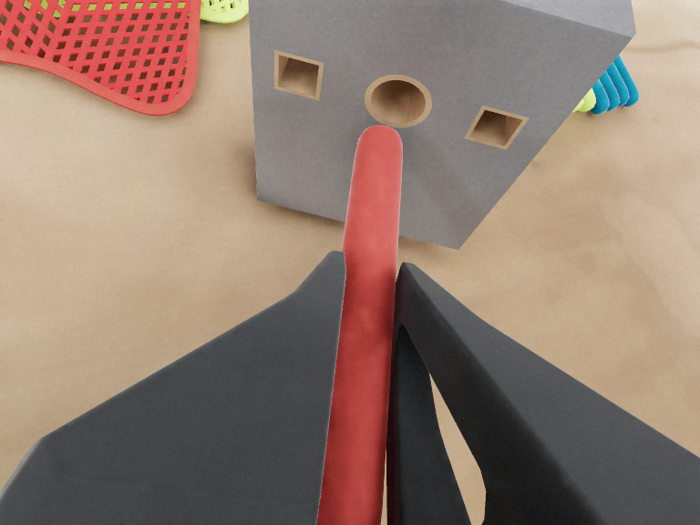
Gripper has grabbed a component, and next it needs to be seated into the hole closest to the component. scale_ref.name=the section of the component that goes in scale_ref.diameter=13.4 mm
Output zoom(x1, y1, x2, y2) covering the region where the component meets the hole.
zoom(220, 50, 480, 310)
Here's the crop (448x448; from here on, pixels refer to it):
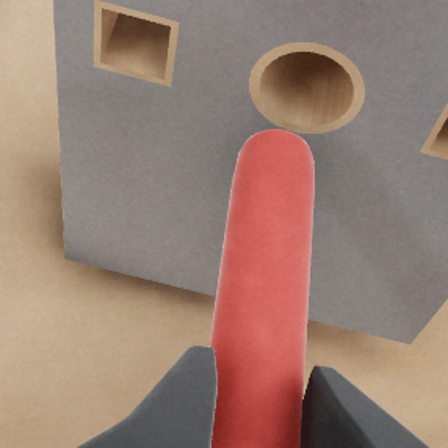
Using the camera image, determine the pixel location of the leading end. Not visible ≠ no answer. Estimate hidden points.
[276, 153]
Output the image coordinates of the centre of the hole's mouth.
[306, 91]
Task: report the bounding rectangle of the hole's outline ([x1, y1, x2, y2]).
[259, 51, 354, 126]
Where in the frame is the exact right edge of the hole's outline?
[353, 99]
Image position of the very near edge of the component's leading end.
[281, 125]
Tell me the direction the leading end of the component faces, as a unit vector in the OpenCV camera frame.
[0.10, -0.87, 0.47]
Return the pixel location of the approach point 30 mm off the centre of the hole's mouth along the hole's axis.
[279, 230]
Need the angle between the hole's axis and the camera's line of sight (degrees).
43.3
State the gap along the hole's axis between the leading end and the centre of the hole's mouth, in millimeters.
14.6
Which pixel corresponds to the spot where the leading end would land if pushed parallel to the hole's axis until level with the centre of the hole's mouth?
[289, 89]
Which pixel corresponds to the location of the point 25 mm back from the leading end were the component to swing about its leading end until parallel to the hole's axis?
[250, 279]
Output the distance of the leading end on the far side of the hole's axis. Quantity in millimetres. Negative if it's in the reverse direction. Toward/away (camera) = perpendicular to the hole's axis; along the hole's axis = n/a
0.3
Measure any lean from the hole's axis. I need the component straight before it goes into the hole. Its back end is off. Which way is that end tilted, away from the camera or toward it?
Toward the camera.
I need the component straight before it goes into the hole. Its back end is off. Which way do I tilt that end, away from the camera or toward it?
Away from the camera.
